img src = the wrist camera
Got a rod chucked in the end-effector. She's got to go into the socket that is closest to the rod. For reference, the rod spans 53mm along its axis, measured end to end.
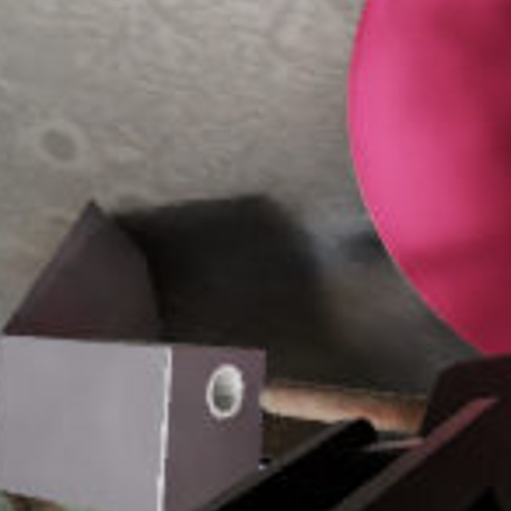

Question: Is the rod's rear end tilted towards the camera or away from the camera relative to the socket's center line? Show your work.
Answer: Leading end at (263, 394)
20 mm back along its center line: (364, 407)
If it were straight, that would be at (376, 406)
The difference has a component of 10.6 px towards the camera
At about 3.75 px/mm, that's 10.6 / 3.75 = 2.8 mm
Its rear end leans asin(2.8 / 20) = 8° that way, so its leading end points away from the camera
Final answer: towards

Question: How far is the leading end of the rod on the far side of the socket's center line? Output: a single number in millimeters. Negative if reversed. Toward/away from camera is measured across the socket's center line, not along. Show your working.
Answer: Leading end at (263, 394), socket at (225, 391)
Gap along the axis ≈ 4.8 mm
Pushed straight in, it lands at (238, 392)
Its miss has a component of 13.1 px away from the camera
Scale that way ≈ 4.05 px/mm
Offset = 13.1 / 4.05 = 3.2 mm
Final answer: 3.2

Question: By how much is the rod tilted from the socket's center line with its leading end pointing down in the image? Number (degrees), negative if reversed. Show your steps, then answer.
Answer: Leading end at (263, 394)
20 mm back along its center line: (364, 407)
If it were straight, that would be at (376, 406)
The difference has a component of 2.5 px down in the image
At about 7.28 px/mm, that's 2.5 / 7.28 = 0.3 mm
Its rear end leans asin(0.3 / 20) = 1° that way, so its leading end points up in the image
Final answer: -1
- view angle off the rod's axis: 45 degrees
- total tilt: 8 degrees
